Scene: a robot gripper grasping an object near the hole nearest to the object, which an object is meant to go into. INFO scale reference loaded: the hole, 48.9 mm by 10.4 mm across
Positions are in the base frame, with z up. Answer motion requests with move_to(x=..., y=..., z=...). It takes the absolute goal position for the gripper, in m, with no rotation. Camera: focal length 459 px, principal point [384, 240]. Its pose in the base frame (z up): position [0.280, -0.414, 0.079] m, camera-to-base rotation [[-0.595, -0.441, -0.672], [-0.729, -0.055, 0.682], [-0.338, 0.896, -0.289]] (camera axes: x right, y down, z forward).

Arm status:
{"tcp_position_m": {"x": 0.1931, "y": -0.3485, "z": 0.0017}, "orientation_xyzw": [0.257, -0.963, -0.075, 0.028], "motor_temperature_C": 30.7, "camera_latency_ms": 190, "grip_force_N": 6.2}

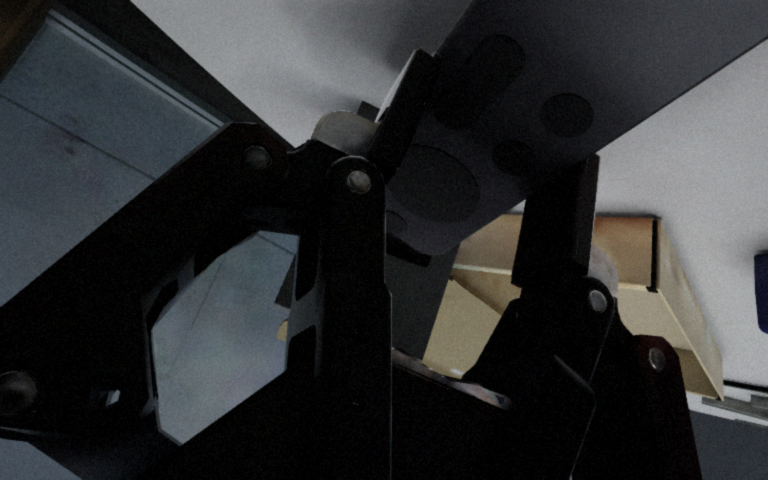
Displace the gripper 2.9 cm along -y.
move_to(x=0.1931, y=-0.3775, z=0.0017)
